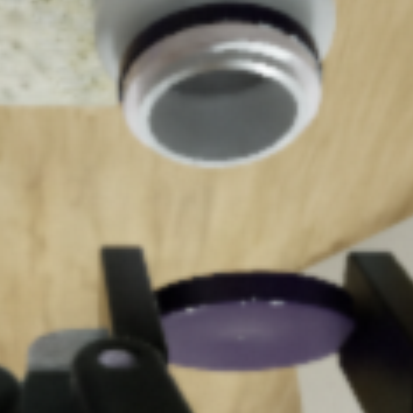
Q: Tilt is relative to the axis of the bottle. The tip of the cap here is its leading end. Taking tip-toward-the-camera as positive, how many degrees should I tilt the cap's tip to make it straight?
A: -8 degrees
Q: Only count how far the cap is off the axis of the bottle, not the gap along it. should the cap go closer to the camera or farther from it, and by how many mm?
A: closer to the camera, 8.1 mm
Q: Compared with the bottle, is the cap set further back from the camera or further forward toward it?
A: Further back
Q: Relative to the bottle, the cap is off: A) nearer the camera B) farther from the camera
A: B
